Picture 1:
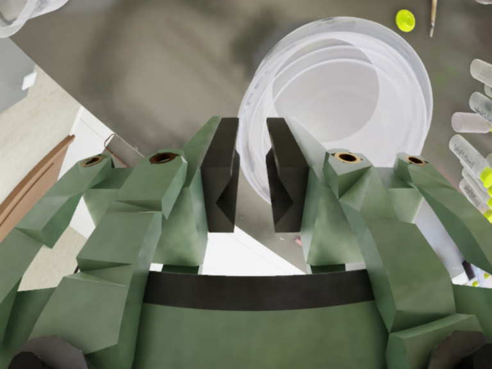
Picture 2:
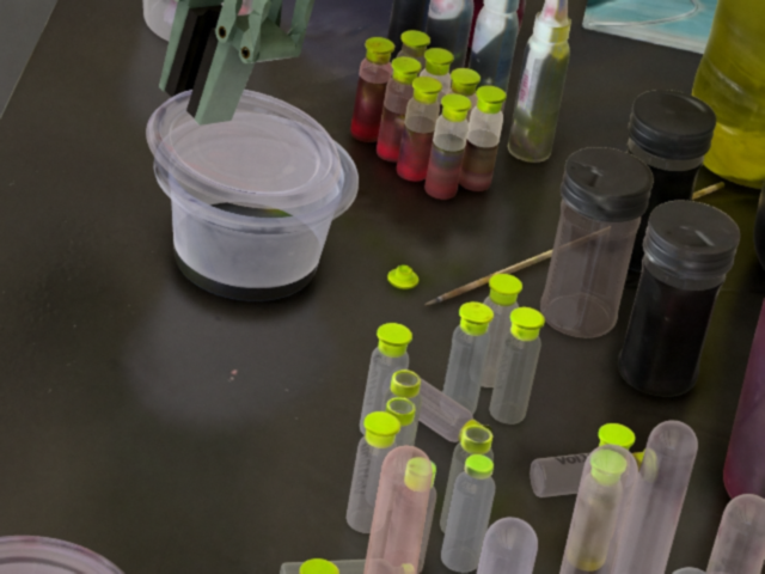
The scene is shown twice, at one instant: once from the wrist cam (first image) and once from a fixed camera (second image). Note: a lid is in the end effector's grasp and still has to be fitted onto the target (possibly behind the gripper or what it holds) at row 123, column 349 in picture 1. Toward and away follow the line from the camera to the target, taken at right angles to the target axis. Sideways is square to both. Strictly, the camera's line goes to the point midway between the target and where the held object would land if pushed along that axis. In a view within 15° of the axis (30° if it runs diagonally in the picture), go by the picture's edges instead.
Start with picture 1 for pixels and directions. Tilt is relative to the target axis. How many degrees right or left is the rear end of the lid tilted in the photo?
6° right.

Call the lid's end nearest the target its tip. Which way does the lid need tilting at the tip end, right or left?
Right

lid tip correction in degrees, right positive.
6

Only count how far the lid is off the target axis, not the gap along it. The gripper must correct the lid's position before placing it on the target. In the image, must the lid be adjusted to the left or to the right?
To the right

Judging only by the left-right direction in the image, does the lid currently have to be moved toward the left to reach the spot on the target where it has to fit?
No

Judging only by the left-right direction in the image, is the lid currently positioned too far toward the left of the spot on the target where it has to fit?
Yes
